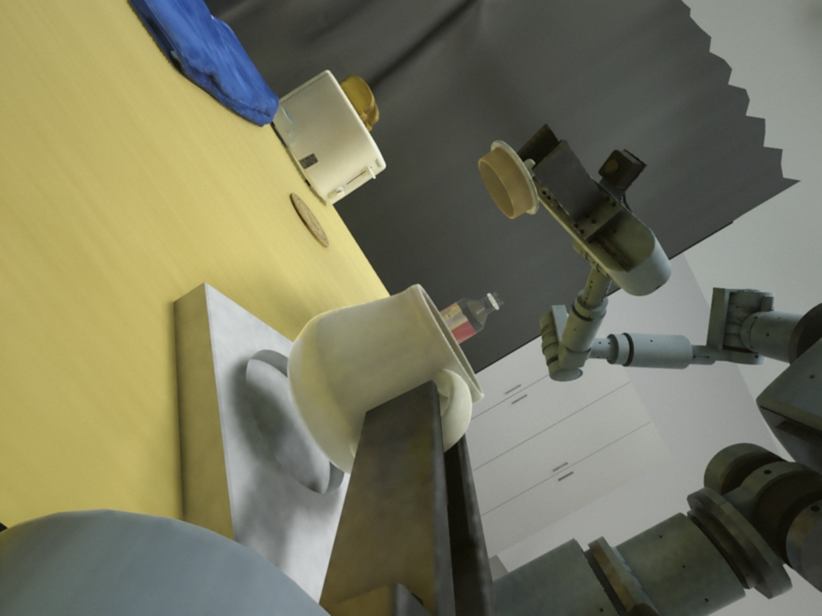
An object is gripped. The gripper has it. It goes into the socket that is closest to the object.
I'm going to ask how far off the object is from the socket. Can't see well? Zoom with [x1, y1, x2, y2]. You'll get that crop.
[150, 270, 470, 590]
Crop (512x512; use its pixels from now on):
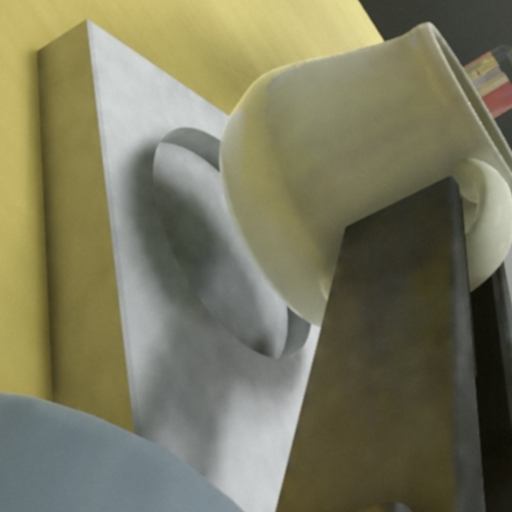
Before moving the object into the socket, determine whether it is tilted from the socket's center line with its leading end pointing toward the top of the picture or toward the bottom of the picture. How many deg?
Up, 1°
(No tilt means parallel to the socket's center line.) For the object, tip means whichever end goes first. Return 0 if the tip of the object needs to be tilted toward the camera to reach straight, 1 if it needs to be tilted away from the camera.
0
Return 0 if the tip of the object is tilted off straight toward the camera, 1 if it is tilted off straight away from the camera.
1
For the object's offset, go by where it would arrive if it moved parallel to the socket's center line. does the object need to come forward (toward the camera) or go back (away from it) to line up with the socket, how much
back, 12.2 mm
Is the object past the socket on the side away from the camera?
No
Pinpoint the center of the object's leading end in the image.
[284, 223]
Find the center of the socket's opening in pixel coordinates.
[241, 235]
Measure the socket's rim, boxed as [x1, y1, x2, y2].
[153, 127, 312, 357]
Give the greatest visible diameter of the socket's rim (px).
255 px
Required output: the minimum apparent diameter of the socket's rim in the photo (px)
115 px
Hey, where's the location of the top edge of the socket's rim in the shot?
[181, 127]
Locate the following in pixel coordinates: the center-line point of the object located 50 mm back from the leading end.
[421, 144]
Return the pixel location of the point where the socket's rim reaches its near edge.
[181, 269]
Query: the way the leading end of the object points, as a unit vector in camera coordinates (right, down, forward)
[-0.86, 0.51, 0.11]
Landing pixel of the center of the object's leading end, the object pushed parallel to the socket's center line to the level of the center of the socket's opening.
[232, 255]
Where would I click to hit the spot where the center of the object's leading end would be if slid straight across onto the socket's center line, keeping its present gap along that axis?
[290, 205]
